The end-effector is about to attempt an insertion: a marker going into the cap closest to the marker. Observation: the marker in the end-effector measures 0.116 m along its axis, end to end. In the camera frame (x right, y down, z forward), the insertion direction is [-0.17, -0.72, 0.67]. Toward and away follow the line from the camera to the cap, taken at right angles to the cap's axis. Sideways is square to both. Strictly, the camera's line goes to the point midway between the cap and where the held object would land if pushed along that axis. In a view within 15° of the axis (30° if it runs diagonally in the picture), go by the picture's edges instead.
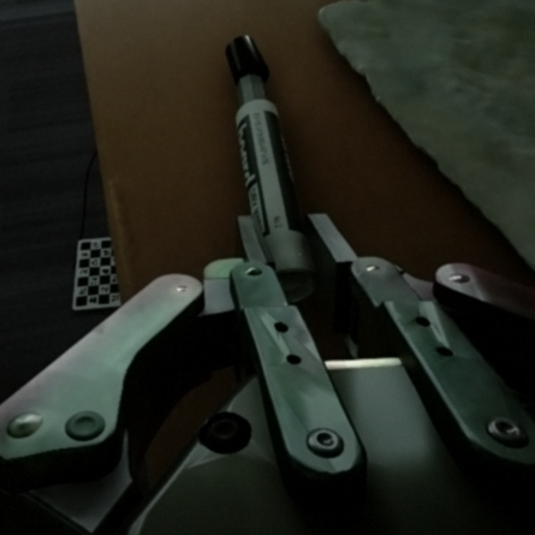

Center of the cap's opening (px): (252, 77)
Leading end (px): (250, 85)
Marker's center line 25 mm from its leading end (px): (256, 116)
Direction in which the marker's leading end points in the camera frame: [-0.01, -0.66, 0.75]
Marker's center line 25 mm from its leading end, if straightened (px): (264, 119)
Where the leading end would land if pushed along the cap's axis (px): (248, 81)
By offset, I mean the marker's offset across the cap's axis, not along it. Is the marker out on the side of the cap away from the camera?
Yes
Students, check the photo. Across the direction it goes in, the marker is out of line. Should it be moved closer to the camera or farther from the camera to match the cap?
Closer
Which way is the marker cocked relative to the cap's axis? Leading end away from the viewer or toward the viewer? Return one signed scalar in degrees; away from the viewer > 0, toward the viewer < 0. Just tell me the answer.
9
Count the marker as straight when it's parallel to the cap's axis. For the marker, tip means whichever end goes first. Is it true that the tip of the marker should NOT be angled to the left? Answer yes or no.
no
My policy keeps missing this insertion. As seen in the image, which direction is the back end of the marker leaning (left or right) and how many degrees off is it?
Left, 6 degrees
